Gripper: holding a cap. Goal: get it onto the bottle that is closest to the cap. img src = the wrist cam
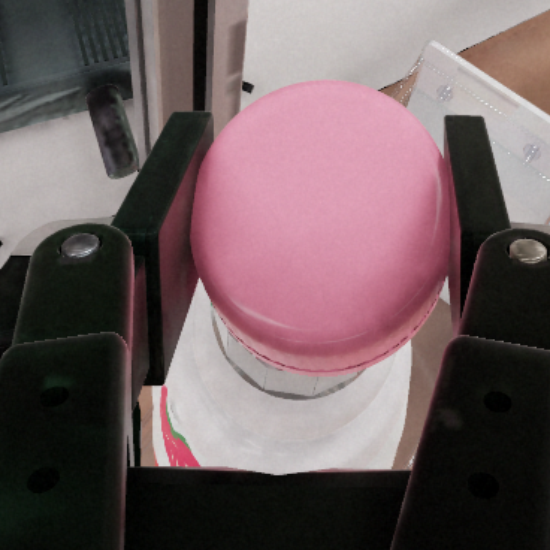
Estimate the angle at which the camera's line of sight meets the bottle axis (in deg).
20°
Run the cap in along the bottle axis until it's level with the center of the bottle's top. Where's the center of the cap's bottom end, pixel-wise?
[311, 296]
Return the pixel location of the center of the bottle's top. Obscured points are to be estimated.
[307, 271]
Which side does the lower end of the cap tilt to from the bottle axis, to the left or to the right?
right
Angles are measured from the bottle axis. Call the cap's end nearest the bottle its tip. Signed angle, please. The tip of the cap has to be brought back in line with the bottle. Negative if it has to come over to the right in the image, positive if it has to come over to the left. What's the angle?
7°
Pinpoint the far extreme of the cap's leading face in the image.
[351, 114]
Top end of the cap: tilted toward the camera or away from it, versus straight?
Toward
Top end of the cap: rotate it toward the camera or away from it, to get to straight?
Away
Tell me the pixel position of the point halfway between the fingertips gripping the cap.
[329, 166]
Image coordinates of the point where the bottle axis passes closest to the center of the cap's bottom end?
[321, 206]
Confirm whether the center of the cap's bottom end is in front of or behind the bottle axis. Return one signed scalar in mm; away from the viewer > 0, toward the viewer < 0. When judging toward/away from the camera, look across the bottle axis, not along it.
-4
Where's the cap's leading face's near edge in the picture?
[296, 374]
